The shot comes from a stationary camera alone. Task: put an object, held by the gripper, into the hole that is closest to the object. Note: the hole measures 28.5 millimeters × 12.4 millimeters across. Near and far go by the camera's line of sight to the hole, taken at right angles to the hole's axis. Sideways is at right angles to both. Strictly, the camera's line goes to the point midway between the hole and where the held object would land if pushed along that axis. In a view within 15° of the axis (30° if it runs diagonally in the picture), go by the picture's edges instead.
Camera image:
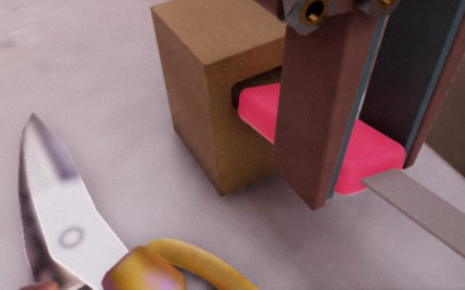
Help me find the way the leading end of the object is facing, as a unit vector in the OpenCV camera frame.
[-0.51, -0.37, 0.78]

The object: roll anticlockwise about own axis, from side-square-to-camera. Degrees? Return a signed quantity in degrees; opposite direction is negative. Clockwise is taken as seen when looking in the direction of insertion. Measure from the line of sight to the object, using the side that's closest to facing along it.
+35

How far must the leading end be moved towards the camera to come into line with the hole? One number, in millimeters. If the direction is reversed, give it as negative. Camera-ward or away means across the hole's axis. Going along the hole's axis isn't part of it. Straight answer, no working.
+2.3

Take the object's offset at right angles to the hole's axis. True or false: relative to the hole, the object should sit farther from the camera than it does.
False

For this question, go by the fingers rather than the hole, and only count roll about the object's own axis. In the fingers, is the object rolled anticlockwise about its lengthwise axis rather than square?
No

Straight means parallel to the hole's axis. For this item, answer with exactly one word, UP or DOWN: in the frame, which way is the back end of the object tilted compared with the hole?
UP

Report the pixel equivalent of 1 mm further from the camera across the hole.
1.8

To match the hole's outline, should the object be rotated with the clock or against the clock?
against

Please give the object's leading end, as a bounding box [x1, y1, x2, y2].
[235, 79, 291, 113]

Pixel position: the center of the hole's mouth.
[264, 85]

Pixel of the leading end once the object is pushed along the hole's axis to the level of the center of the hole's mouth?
[262, 94]

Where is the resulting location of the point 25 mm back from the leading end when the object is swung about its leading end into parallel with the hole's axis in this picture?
[302, 134]
